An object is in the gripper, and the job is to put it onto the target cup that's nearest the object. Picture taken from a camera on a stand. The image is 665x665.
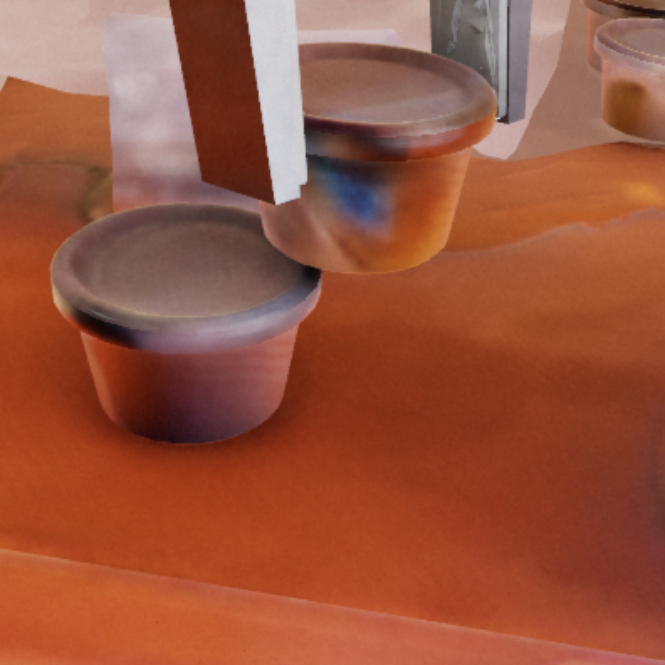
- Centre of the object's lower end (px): [356, 233]
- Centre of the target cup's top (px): [189, 257]
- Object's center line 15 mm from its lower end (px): [360, 147]
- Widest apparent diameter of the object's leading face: 186 px
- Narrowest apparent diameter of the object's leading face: 82 px
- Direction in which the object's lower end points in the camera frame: [-0.08, 0.85, 0.52]
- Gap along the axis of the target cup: 1.3 mm
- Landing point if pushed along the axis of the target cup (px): [355, 240]

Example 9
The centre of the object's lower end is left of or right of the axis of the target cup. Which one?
Right

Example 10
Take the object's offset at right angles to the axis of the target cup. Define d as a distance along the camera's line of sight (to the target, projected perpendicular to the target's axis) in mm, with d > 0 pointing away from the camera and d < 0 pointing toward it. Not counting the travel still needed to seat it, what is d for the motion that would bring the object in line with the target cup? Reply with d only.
-7.3
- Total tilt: 1°
